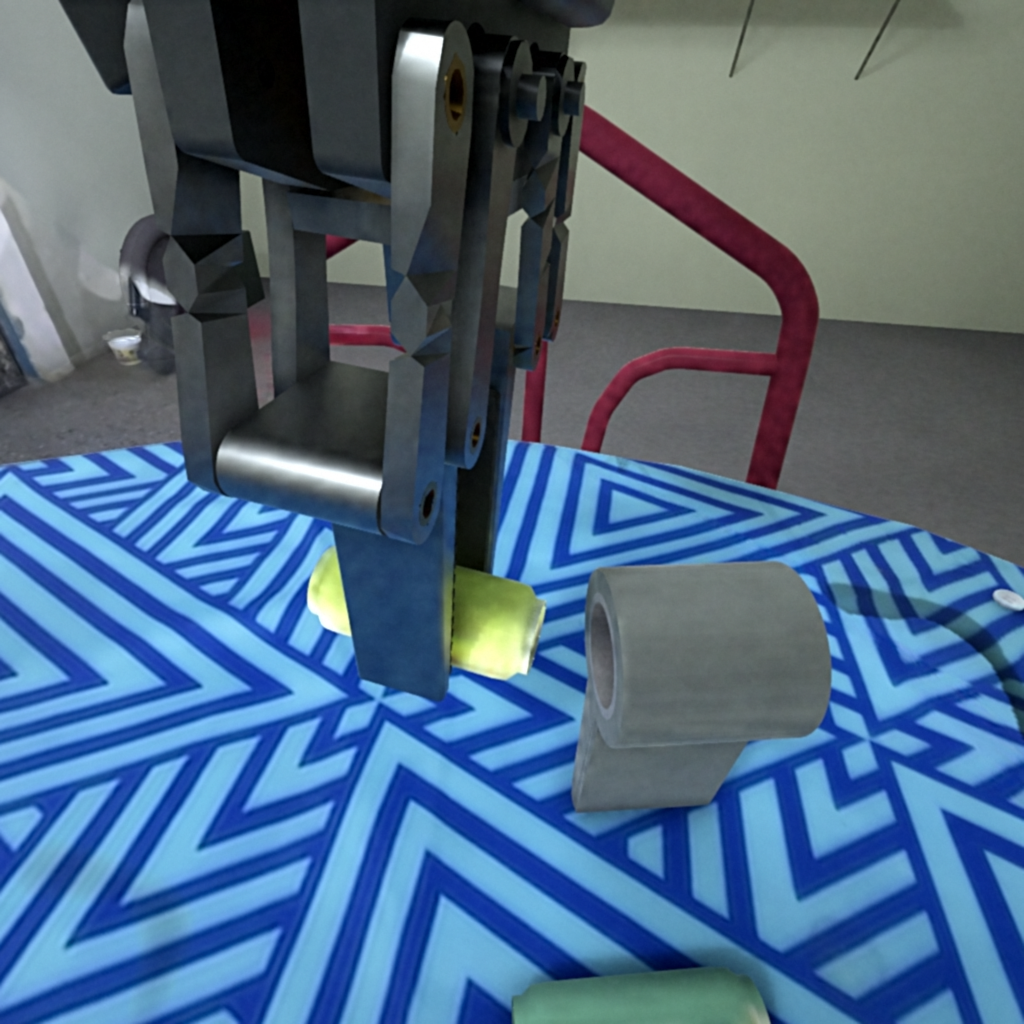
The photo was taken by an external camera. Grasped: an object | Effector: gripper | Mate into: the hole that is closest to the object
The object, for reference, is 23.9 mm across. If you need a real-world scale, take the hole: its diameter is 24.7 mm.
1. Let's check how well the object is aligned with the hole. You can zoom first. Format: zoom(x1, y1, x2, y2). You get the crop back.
zoom(290, 300, 790, 800)
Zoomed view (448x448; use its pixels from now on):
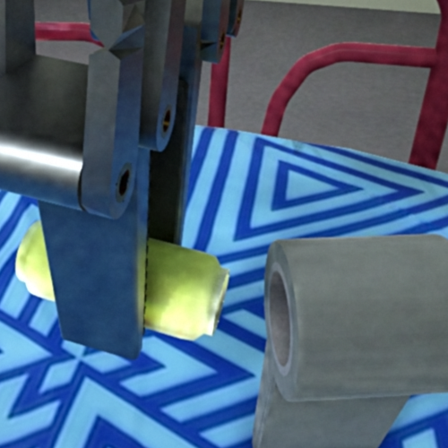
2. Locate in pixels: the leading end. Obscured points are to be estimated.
(220, 302)
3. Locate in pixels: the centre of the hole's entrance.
(278, 317)
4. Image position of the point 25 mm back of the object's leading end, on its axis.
(134, 278)
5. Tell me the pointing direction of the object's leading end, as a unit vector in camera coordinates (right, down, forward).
[0.96, 0.23, -0.17]
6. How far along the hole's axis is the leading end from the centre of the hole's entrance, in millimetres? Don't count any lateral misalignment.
14.8 mm
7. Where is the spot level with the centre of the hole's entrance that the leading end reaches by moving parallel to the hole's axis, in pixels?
(275, 300)
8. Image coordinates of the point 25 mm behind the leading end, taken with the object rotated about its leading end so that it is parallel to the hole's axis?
(128, 306)
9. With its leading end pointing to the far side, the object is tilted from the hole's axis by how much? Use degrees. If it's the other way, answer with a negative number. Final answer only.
-9.9
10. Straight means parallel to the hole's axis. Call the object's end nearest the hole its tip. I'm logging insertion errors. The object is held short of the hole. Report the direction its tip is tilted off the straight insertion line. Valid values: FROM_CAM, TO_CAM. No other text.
TO_CAM
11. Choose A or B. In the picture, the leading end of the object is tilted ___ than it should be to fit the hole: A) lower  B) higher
A
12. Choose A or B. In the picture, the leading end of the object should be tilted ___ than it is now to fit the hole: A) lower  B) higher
B
